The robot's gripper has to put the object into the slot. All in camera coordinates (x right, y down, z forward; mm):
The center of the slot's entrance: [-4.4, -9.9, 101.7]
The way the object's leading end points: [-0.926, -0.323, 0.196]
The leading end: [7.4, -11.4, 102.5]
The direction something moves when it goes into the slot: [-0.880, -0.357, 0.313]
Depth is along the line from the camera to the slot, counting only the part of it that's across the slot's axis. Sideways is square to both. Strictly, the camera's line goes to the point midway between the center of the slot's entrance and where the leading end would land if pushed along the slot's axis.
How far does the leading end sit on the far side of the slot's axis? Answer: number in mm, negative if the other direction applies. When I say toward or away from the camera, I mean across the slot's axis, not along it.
4.6
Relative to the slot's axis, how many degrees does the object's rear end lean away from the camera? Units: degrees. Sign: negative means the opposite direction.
7
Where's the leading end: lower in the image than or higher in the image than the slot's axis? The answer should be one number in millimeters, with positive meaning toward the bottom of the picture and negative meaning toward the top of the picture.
-5.3
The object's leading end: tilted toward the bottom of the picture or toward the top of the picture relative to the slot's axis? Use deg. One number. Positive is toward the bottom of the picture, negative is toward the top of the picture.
2
